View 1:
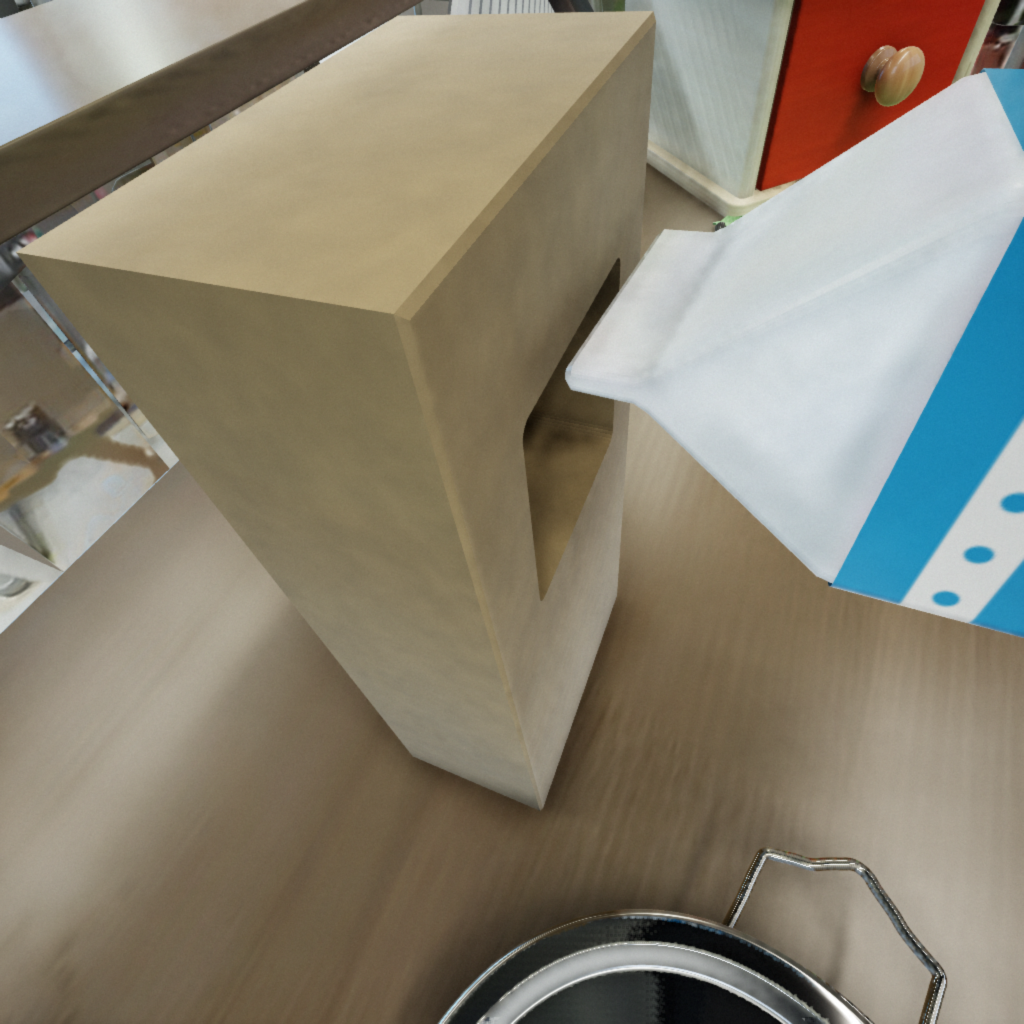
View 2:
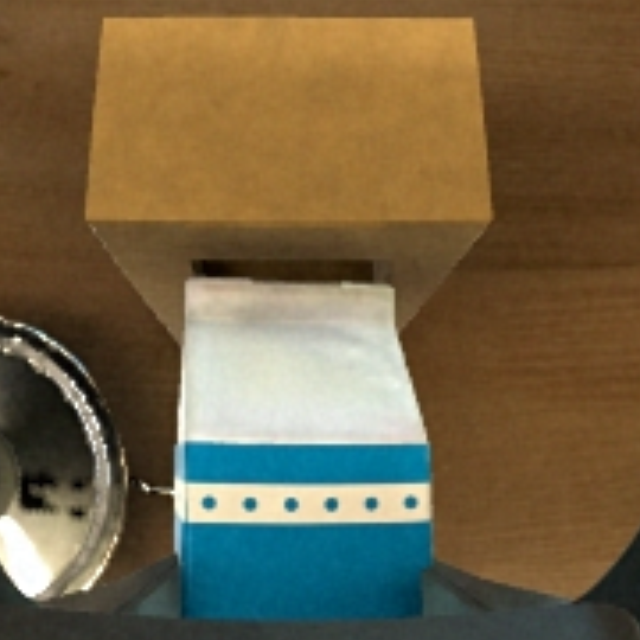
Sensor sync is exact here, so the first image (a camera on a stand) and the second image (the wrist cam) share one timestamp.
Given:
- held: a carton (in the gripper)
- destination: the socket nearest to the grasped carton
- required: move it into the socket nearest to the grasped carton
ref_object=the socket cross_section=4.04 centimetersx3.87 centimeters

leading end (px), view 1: (617, 296)
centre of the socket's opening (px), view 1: (579, 436)
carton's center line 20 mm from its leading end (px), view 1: (795, 321)
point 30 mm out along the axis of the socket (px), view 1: (784, 480)
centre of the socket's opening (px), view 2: (289, 281)
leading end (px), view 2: (290, 280)
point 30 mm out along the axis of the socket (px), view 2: (290, 423)
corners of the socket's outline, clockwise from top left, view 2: (185, 259), (396, 259), (375, 298), (202, 298)
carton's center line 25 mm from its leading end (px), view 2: (291, 417)
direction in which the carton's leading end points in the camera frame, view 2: [-0.01, -0.91, 0.41]
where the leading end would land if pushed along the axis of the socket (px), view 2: (290, 253)
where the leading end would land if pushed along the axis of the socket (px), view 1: (575, 291)
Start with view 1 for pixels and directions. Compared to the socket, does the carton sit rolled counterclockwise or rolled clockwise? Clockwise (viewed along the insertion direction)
clockwise
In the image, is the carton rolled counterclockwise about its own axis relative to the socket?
no
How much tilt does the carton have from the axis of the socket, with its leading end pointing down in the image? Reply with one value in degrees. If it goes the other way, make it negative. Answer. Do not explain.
-0.4
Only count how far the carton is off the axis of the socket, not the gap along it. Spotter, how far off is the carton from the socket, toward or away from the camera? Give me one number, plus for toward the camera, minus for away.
+16.4 mm
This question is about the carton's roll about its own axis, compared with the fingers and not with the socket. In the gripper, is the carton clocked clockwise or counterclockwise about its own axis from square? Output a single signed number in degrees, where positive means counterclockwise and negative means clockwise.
-7.8
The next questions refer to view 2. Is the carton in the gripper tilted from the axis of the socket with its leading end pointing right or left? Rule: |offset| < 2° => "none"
none
